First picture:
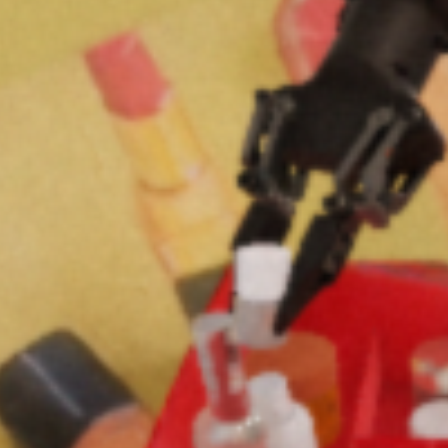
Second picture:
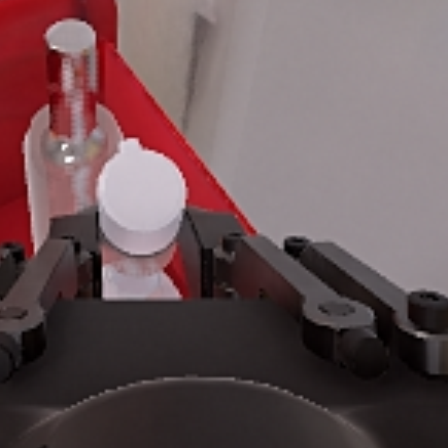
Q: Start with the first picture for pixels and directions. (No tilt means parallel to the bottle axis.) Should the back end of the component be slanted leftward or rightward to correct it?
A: It should be slanted leftward.
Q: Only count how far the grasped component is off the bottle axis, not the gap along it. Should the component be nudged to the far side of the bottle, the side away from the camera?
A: No
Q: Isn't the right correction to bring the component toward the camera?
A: Yes
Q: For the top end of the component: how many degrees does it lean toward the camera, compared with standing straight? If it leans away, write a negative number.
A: -11°
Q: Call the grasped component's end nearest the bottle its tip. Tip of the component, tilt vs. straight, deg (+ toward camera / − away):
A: 11°
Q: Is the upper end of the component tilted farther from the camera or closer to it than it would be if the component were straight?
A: farther
